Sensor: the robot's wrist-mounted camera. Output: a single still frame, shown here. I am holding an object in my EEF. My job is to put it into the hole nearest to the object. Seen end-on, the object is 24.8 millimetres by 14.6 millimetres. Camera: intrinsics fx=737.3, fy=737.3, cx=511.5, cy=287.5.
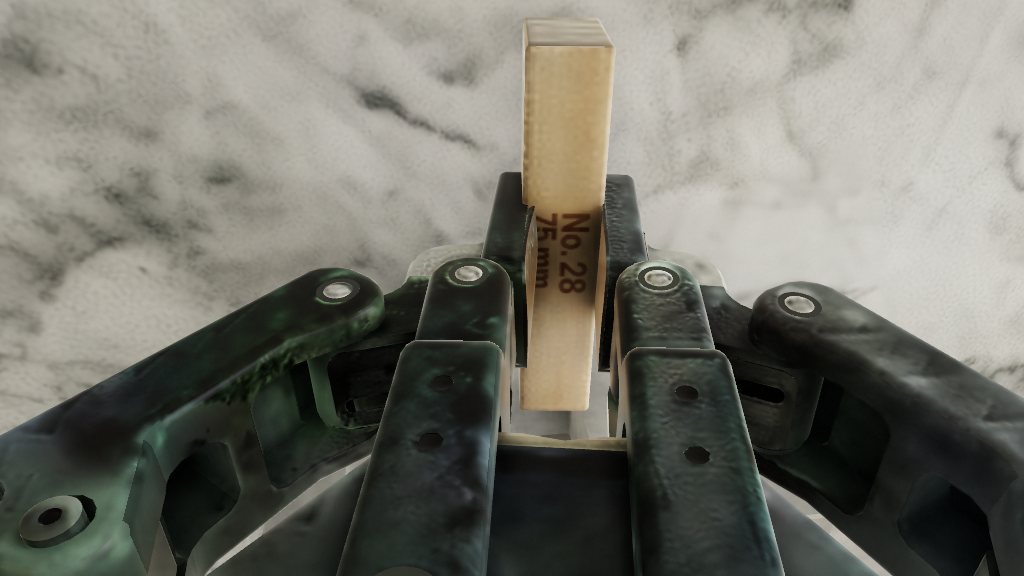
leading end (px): [550, 376]
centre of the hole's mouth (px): [550, 426]
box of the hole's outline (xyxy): [507, 386, 598, 472]
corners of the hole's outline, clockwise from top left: [507, 391], [572, 386], [598, 466], [524, 472]
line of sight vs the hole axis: 48 deg
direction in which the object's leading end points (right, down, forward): [-0.01, 0.86, 0.50]
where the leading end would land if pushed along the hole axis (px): [549, 402]
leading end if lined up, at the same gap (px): [551, 400]
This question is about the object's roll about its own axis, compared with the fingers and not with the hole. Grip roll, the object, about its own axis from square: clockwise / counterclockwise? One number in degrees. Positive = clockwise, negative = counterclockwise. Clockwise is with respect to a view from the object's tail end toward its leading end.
-4
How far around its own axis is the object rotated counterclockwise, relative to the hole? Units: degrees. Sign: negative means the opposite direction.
-8
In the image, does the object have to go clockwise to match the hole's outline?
No.
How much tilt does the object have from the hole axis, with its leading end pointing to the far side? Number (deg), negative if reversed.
-1
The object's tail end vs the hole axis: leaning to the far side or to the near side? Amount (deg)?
1 deg to the far side
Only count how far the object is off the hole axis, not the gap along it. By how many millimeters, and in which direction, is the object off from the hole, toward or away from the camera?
8.2 mm away from the camera
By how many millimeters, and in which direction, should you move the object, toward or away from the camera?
8.2 mm toward the camera
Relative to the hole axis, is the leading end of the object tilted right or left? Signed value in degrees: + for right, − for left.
1
